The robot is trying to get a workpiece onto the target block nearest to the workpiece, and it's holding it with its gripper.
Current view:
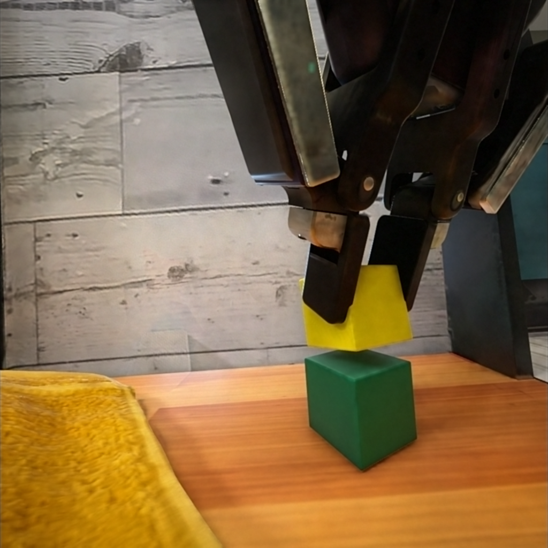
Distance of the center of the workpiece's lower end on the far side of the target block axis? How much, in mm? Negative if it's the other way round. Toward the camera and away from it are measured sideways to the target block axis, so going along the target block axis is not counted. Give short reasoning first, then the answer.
Leading end at (357, 343), target block at (354, 359)
Gap along the axis ≈ 6.0 mm
Pushed straight on, it lands at (358, 358)
Its miss has a component of 1.0 px to the far side
Scale that way ≈ 0.83 px/mm
Offset = 1.0 / 0.83 = 1.2 mm
So: 1.2
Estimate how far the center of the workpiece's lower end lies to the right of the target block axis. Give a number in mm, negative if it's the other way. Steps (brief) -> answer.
Leading end at (357, 343), target block at (354, 359)
Gap along the axis ≈ 6.0 mm
Pushed straight on, it lands at (358, 358)
Its miss has a component of 4.1 px right
Scale that way ≈ 2.61 px/mm
Offset = 4.1 / 2.61 = 1.6 mm
So: 1.6
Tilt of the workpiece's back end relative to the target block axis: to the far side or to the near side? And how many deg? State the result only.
8° to the far side
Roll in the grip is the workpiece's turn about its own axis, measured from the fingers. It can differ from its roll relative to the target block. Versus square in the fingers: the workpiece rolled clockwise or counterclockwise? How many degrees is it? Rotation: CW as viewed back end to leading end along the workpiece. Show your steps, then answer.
Across its leading end, its midline runs from (328, 348) to (382, 338)
Square in the fingers, that would run from (327, 348) to (383, 338)
So it's rolled about 1° counterclockwise
So: 1° counterclockwise
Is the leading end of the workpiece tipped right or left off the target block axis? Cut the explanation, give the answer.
Right
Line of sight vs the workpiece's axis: 83°
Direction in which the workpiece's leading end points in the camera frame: [0.10, 0.98, -0.17]
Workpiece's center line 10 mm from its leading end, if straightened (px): (355, 318)
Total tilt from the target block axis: 9°
